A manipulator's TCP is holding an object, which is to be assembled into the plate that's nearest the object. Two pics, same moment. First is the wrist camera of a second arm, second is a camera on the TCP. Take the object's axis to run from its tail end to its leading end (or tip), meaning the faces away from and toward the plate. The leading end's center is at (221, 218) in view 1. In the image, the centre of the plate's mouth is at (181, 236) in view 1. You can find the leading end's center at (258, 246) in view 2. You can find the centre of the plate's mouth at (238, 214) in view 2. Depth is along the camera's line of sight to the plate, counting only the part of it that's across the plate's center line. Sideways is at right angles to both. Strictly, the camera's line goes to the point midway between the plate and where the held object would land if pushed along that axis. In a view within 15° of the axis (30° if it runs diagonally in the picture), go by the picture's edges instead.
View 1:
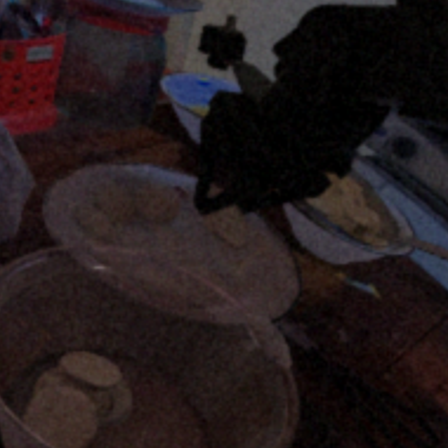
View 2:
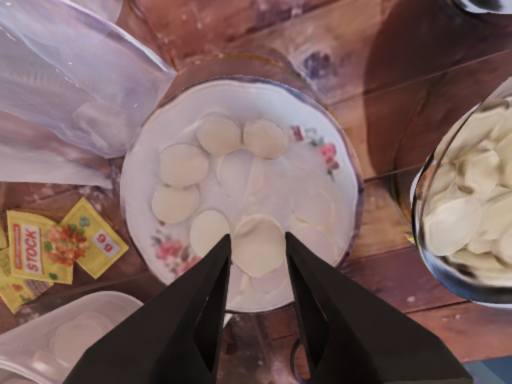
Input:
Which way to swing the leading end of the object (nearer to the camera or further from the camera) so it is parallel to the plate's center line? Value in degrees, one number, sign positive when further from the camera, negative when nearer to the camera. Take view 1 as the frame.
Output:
-14
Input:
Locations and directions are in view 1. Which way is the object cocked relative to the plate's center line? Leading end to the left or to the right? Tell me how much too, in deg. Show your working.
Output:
Leading end at (221, 218)
10 mm back along its center line: (227, 211)
If it were straight, that would be at (224, 208)
The difference has a component of 3.0 px to the right
At about 1.29 px/mm, that's 3.0 / 1.29 = 2.3 mm
Its tail end leans asin(2.3 / 10) = 13° that way, so its leading end points to the left
So: 13° left
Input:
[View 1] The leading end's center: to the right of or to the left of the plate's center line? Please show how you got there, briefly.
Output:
Leading end at (221, 218), plate at (181, 236)
Gap along the axis ≈ 29.0 mm
Pushed straight in, it lands at (210, 246)
Its miss has a component of 30.7 px to the right
Scale that way ≈ 1.24 px/mm
Offset = 30.7 / 1.24 = 24.8 mm
So: right
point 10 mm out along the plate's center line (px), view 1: (184, 227)
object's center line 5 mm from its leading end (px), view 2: (258, 251)
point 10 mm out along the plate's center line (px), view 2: (236, 218)
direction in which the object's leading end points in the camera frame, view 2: [0.06, -0.46, 0.89]
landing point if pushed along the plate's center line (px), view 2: (259, 231)
